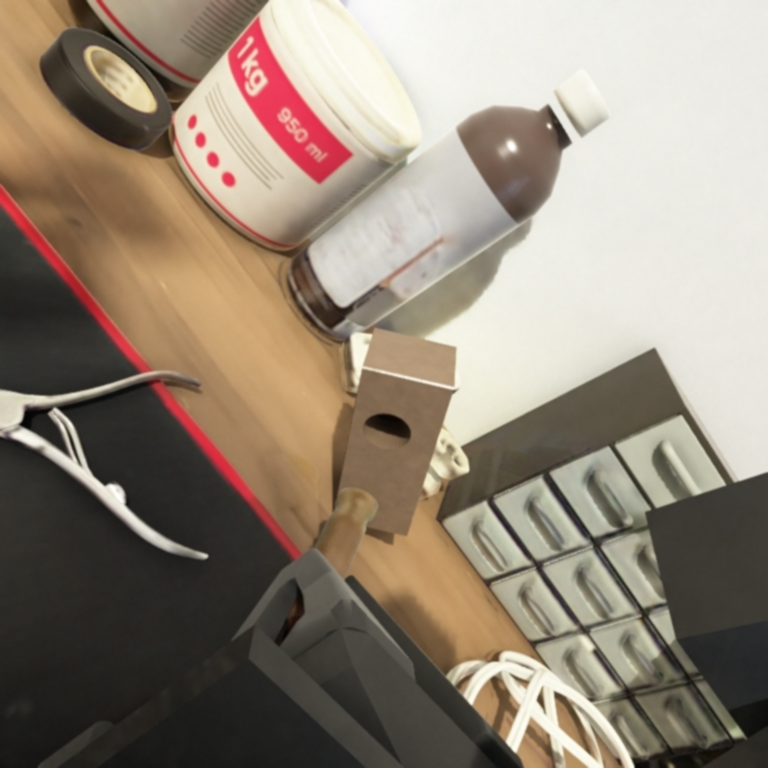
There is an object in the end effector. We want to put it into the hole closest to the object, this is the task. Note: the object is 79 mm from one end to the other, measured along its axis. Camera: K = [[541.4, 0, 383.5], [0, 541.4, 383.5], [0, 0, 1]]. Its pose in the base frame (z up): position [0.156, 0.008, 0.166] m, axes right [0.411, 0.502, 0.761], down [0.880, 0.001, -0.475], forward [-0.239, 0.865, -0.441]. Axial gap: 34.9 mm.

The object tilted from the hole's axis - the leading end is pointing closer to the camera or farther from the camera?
Closer

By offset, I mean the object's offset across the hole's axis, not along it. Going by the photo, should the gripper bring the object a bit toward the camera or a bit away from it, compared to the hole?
A bit toward the camera, 5.9 mm.

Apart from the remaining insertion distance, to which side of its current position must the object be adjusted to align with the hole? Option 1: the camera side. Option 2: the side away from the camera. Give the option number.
1

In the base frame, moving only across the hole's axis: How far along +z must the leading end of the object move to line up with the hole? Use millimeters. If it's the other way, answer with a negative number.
7.6

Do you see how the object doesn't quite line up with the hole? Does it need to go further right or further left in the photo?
It needs to go further right.

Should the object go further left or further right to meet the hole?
right

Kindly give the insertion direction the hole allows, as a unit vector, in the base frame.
[-0.62, 0.78, 0.00]

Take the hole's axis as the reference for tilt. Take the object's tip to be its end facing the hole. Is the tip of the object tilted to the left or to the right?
The tip is tilted to the right.

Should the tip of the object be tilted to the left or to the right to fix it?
The tip should be tilted to the left.

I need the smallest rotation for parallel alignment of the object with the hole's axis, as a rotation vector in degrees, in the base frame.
[-6, -5, 3]
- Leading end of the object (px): (359, 499)
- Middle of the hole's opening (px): (386, 431)
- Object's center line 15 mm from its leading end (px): (345, 530)
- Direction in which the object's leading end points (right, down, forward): [0.28, -0.57, 0.77]
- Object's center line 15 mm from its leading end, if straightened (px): (351, 530)
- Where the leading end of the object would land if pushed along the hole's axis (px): (373, 439)
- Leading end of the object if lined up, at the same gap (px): (374, 490)
